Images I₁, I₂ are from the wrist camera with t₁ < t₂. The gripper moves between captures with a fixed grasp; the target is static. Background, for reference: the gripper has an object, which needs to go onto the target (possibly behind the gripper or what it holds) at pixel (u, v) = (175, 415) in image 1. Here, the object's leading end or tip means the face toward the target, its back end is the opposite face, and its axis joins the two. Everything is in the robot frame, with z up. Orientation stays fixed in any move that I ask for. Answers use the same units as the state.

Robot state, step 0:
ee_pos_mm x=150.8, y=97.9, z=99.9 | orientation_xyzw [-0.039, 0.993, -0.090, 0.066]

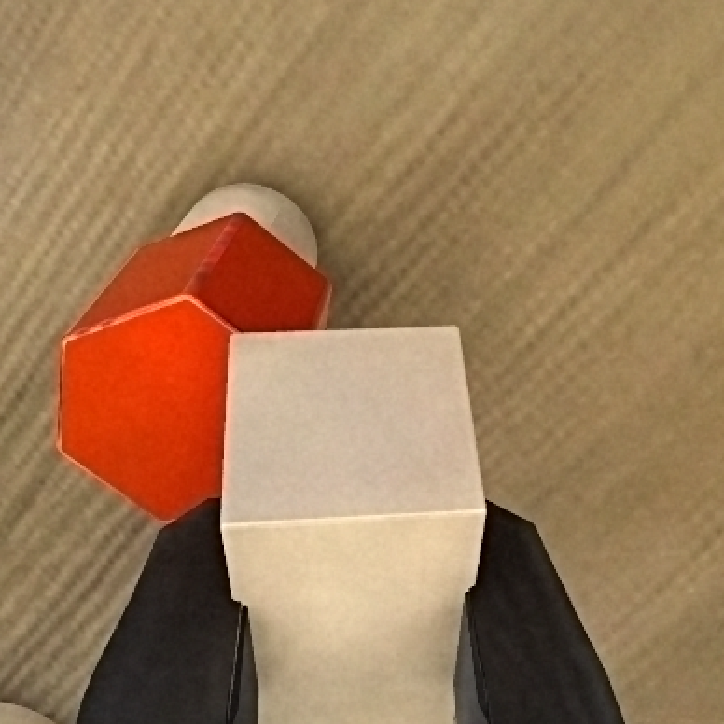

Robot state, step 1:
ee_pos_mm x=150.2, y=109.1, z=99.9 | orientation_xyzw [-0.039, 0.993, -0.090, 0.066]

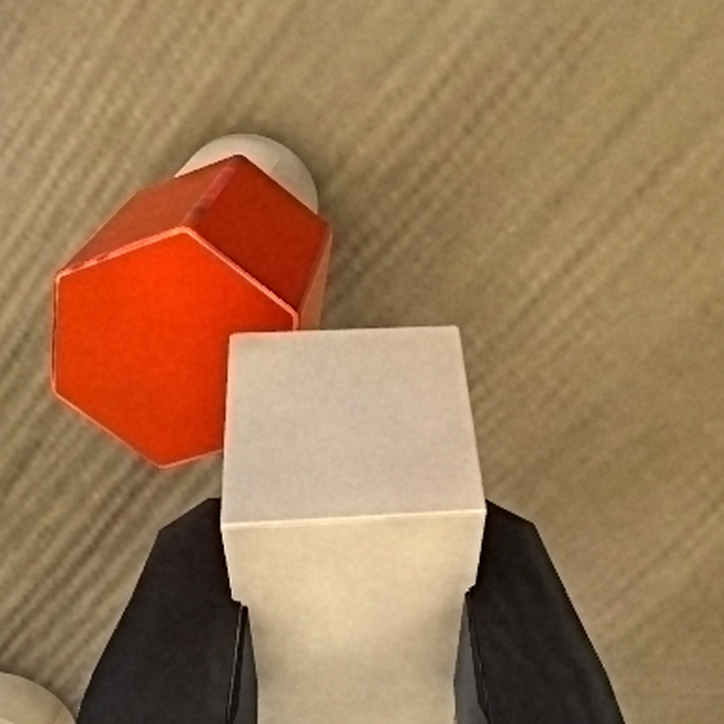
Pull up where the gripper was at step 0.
x=150.8, y=97.9, z=99.9

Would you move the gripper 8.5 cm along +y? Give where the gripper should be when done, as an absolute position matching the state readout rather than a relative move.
x=150.2, y=194.1, z=99.9
